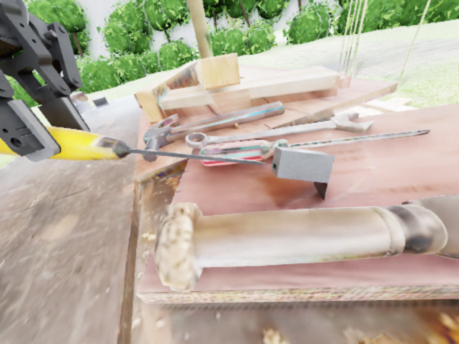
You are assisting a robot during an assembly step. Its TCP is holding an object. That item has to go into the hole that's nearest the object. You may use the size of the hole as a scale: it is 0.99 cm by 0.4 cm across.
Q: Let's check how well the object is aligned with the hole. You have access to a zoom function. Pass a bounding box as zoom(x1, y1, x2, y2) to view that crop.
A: zoom(210, 110, 310, 210)
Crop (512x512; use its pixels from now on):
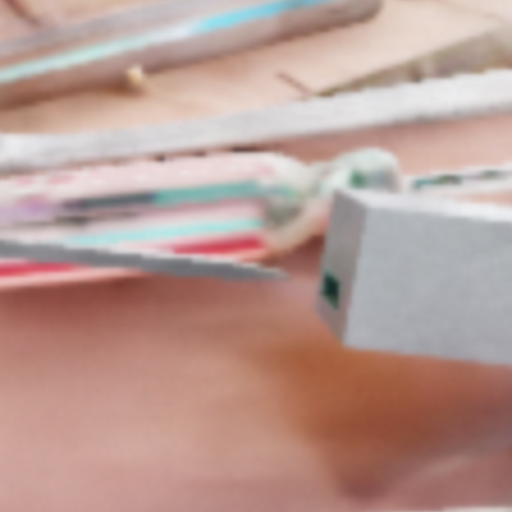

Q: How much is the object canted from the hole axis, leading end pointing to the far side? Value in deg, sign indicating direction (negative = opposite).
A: 0

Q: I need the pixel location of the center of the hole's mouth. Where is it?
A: [330, 289]

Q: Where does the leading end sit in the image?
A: [284, 274]

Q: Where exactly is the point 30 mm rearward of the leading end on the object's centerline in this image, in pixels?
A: [92, 256]

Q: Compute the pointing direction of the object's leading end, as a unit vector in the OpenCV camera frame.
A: [1.00, 0.10, 0.00]

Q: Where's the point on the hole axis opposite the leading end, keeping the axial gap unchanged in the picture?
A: [282, 283]

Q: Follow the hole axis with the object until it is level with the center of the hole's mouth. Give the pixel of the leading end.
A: [332, 279]

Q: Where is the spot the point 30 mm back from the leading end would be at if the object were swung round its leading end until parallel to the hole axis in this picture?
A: [92, 253]
